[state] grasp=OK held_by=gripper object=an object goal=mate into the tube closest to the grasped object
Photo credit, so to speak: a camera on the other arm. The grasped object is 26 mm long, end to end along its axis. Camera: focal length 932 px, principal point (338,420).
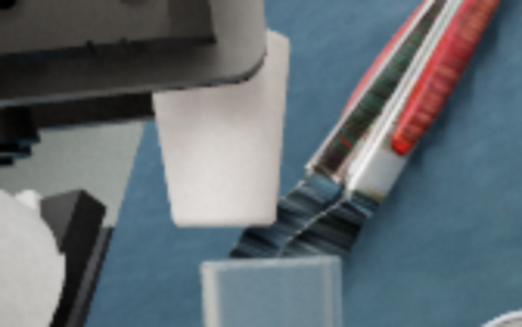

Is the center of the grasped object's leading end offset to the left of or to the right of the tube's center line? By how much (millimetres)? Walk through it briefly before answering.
Leading end at (224,225), tube at (270,258)
Gap along the axis ≈ 5.2 mm
Pushed straight in, it lands at (227,260)
Its miss has a component of 43.5 px left
Scale that way ≈ 6.67 px/mm
Offset = 43.5 / 6.67 = 6.5 mm
Answer: Left, 6.5 mm

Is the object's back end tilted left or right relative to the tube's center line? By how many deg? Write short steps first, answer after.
Leading end at (224,225)
10 mm back along its center line: (222,155)
If it were straight, that would be at (220,156)
The difference has a component of 1.2 px right
At about 6.81 px/mm, that's 1.2 / 6.81 = 0.2 mm
Its back end leans asin(0.2 / 10) = 1° that way, so its leading end points left
Answer: Right, 1 deg

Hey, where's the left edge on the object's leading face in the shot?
(173,226)

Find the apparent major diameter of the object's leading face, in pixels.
103 px

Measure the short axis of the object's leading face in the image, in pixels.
1 px

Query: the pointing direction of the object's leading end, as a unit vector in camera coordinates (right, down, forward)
[0.02, 0.98, 0.20]
